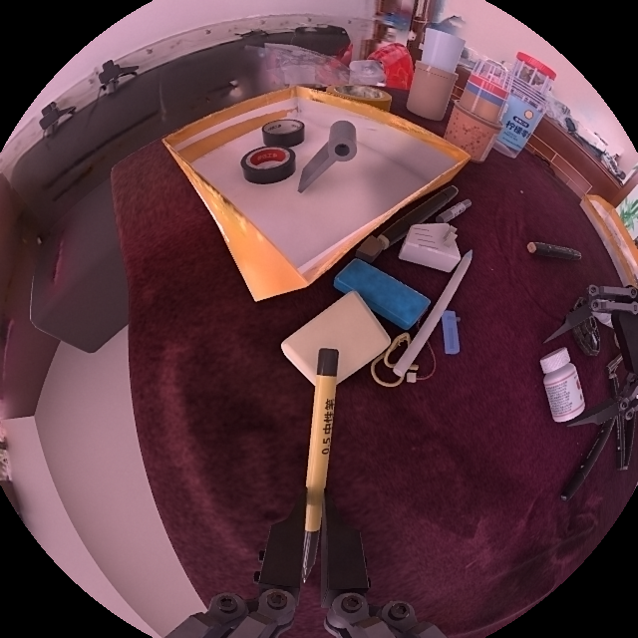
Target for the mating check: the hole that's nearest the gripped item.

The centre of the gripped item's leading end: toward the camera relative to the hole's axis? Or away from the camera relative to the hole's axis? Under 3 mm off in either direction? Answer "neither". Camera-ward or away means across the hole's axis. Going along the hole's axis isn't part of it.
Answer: neither
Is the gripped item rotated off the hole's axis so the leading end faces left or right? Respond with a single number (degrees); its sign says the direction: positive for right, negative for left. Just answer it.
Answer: 1
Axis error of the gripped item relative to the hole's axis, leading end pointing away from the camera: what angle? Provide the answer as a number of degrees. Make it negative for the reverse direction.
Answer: -13
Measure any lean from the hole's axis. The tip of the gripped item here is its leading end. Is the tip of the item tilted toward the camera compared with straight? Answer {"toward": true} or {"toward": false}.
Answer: {"toward": true}
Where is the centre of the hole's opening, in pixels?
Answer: [342, 150]
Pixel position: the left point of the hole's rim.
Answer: [334, 149]
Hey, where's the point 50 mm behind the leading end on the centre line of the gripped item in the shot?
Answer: [319, 454]
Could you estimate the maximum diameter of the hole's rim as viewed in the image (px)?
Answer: 15 px
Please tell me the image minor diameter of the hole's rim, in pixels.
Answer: 12 px
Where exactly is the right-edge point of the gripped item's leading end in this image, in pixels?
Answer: [339, 349]
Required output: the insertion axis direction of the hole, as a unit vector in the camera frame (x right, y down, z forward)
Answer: [0.09, -0.92, 0.38]
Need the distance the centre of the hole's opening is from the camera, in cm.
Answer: 22.8 cm
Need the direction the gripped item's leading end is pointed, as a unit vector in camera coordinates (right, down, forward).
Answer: [0.09, -0.98, 0.17]
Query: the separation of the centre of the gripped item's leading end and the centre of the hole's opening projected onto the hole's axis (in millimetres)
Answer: 170 mm
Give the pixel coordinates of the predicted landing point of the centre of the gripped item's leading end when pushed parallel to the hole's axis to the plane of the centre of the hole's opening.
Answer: [342, 149]
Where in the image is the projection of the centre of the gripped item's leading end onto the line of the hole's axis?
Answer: [329, 349]
